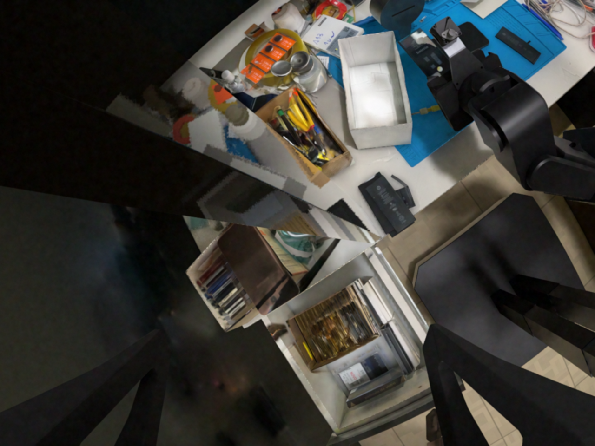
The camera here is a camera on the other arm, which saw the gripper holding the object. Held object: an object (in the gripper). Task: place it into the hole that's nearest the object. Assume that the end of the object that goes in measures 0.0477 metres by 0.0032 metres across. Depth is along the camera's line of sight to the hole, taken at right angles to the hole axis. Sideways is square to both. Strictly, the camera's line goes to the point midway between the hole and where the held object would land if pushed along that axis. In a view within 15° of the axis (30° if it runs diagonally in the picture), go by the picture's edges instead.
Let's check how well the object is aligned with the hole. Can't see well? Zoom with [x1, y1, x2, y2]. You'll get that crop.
[350, 0, 460, 110]
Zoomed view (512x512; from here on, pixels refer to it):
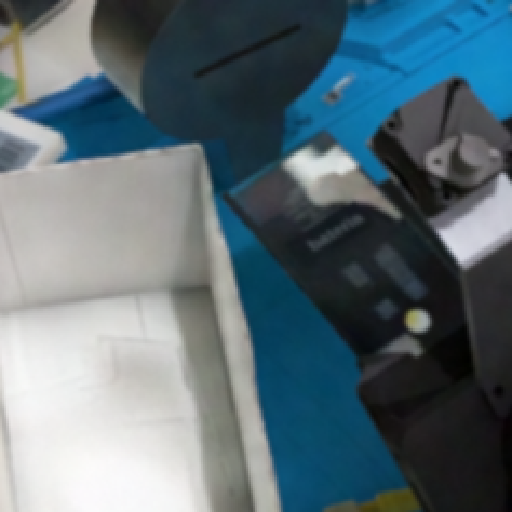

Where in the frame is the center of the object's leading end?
(272, 162)

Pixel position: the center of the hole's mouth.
(248, 50)

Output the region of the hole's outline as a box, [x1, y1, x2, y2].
[194, 22, 301, 79]

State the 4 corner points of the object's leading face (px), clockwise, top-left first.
(220, 191), (323, 128), (324, 133), (222, 196)

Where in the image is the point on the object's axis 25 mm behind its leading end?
(315, 208)

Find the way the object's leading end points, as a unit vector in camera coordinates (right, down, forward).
[-0.43, -0.87, 0.22]

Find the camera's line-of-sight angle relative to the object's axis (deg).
59 degrees

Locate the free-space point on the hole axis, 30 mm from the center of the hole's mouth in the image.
(297, 99)

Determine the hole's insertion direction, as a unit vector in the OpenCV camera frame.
[-0.42, -0.88, 0.22]

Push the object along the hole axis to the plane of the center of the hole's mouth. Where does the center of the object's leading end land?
(199, 84)

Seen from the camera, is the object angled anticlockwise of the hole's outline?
Yes

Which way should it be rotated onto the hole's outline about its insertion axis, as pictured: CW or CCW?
CW

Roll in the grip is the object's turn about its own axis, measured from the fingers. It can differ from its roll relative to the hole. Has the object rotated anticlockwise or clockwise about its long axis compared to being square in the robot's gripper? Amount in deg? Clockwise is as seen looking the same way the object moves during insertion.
clockwise, 1 degree

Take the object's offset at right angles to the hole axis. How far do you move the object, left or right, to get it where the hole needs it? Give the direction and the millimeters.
23 mm right
